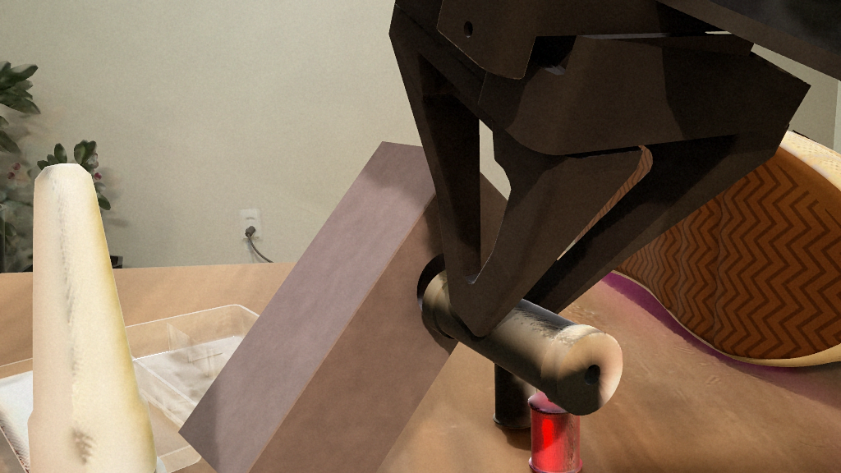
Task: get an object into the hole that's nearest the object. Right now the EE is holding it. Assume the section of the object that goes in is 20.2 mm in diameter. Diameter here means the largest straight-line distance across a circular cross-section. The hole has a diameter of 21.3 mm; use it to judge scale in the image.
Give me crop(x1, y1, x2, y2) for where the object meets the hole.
crop(310, 150, 620, 460)
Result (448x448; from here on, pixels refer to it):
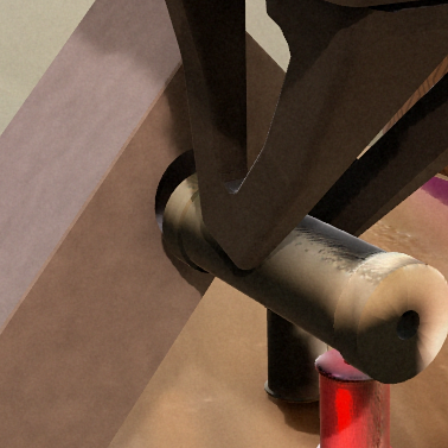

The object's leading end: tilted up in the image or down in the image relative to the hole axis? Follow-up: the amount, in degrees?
5 deg up

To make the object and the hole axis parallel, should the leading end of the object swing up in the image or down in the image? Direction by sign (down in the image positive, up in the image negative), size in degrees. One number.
5

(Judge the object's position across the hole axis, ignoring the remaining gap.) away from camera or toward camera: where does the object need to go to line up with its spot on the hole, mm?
away from camera, 1.3 mm

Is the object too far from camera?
No

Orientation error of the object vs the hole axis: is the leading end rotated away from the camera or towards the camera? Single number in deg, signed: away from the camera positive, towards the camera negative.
3

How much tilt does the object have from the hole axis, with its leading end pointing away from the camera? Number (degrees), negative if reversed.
3

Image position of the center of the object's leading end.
(203, 216)

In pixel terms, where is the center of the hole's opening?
(196, 197)

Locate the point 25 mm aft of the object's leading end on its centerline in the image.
(274, 254)

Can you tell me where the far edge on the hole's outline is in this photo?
(233, 211)

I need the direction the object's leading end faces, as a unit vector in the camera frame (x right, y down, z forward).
[-0.50, -0.22, 0.83]

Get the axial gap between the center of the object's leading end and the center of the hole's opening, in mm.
5.6

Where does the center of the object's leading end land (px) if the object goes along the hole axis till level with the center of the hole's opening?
(187, 209)

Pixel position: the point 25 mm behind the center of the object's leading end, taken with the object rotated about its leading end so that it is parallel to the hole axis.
(283, 245)

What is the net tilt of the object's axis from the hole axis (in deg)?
6
